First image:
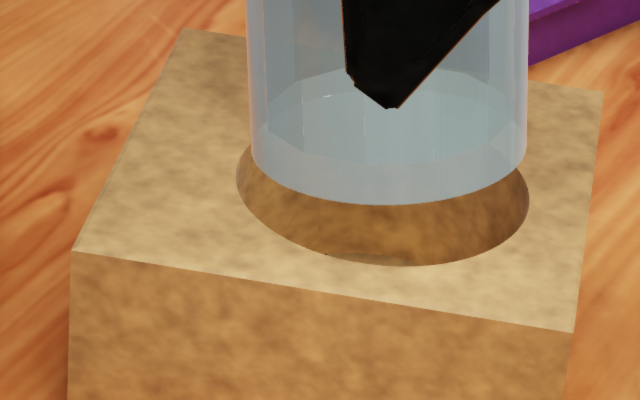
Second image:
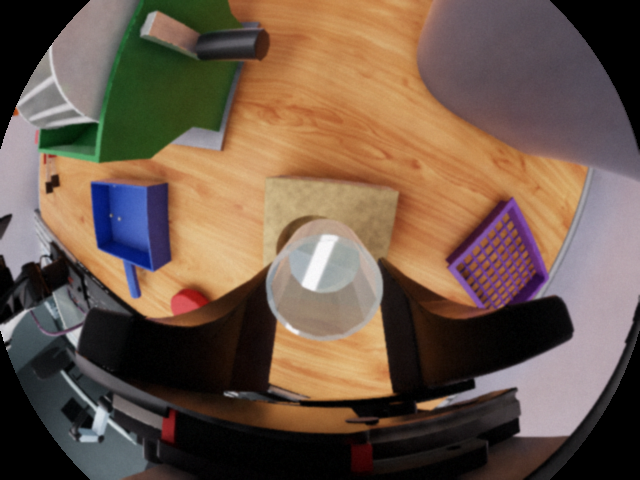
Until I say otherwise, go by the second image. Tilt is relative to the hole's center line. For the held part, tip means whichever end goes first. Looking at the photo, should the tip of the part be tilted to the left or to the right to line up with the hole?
To the right.

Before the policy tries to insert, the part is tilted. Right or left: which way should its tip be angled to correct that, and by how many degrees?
Right, 3 degrees

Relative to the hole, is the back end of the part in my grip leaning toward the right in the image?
Yes

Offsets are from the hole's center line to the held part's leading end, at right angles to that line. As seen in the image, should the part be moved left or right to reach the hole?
Left

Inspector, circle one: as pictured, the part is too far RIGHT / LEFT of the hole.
Right

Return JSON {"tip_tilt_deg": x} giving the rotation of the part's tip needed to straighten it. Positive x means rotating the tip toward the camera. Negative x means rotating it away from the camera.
{"tip_tilt_deg": 8}

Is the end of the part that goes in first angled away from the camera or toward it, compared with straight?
away

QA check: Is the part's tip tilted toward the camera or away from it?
The tip is tilted 8° away from the camera.
